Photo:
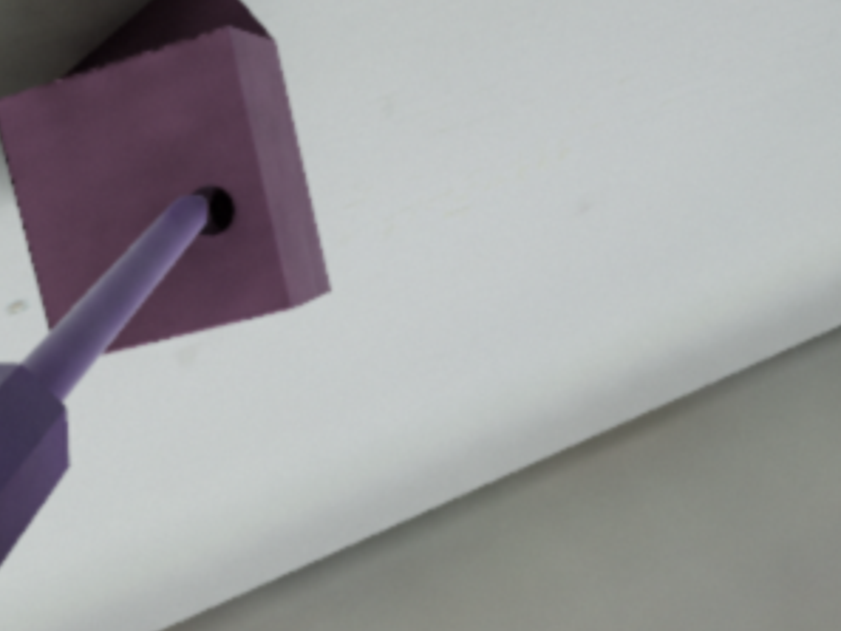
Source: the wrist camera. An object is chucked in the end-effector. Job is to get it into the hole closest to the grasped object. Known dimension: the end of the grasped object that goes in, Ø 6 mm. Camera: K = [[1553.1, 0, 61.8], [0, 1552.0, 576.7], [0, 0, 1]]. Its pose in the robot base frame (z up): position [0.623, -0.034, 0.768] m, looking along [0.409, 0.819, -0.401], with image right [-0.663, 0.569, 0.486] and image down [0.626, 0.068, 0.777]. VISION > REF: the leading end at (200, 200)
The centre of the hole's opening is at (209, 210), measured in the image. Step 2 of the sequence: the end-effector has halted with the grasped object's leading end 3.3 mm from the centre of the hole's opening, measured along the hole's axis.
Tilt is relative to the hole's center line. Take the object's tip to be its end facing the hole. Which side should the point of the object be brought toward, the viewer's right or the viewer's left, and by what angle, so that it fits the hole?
The viewer's right, 5°
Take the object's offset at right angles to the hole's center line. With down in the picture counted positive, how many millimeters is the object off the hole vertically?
-1.8 mm
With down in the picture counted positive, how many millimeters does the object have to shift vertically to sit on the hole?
1.8 mm
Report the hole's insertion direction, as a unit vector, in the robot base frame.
[0.00, 0.92, -0.40]
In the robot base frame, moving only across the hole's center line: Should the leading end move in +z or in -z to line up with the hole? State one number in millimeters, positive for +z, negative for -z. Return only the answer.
1.6
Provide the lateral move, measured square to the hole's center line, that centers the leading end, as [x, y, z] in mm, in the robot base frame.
[0.7, 0.7, 1.6]
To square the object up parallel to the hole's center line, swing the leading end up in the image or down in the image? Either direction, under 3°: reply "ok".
Down
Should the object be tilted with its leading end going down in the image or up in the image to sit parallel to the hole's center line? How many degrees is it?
9° down
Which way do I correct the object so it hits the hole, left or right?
right
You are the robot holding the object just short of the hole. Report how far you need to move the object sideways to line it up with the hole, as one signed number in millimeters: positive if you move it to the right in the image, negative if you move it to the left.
+0.8 mm
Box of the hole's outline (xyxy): [185, 185, 234, 235]
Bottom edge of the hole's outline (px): (209, 236)
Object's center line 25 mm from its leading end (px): (174, 230)
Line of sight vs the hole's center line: 14°
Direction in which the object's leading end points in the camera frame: [0.24, -0.40, 0.89]
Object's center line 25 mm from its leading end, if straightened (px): (159, 204)
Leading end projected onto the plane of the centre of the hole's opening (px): (205, 199)
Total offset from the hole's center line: 1.9 mm
